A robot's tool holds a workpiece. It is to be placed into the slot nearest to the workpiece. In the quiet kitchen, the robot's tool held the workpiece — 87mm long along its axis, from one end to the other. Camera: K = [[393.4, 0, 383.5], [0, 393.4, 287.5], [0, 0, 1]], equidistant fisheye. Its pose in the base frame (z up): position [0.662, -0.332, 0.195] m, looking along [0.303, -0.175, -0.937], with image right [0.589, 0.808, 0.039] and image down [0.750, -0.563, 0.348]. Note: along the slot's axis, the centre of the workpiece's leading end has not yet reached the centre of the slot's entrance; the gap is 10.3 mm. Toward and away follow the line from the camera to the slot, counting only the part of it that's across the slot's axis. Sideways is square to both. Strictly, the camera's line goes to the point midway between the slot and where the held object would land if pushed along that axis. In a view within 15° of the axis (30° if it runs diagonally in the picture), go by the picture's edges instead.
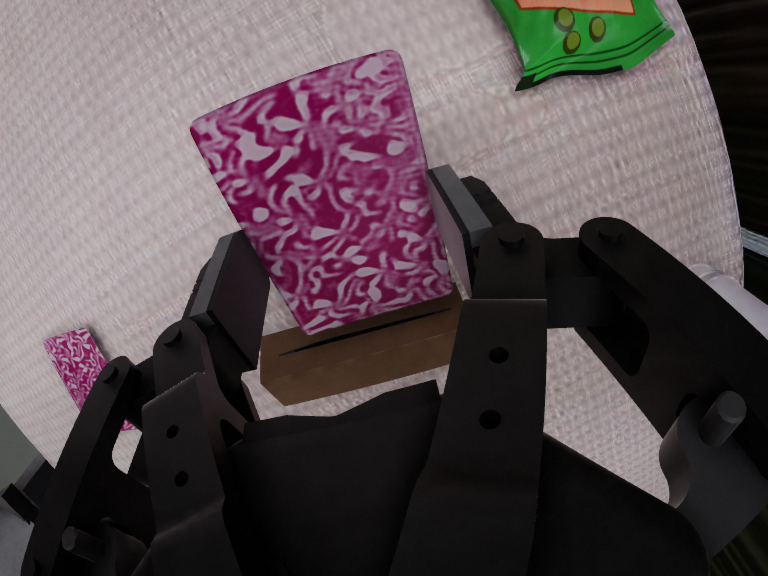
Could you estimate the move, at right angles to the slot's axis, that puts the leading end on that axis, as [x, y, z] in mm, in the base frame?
[-3.9, -7.7, -1.7]

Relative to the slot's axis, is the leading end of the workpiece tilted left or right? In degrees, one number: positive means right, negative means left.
0

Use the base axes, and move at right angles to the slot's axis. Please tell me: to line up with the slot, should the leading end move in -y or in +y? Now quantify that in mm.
8 mm -y

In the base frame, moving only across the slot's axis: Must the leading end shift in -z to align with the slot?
yes

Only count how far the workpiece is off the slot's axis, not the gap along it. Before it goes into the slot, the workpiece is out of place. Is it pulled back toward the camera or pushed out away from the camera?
Pulled back

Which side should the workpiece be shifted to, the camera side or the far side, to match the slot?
The far side, 3 mm.

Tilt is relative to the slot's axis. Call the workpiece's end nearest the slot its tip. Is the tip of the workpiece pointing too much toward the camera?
Yes

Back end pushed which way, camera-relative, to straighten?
Toward the camera.

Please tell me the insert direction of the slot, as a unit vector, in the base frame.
[0.82, -0.31, -0.48]

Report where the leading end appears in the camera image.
(378, 314)

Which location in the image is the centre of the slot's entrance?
(362, 331)

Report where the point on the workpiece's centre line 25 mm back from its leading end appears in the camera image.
(358, 265)

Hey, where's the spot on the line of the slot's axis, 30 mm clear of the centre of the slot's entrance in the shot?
(340, 282)

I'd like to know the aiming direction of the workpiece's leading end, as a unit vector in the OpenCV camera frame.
[0.25, 0.69, 0.68]

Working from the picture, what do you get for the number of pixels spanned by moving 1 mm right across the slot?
2.6

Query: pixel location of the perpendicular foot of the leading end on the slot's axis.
(355, 316)

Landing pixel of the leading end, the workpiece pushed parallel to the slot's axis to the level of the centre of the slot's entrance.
(384, 330)
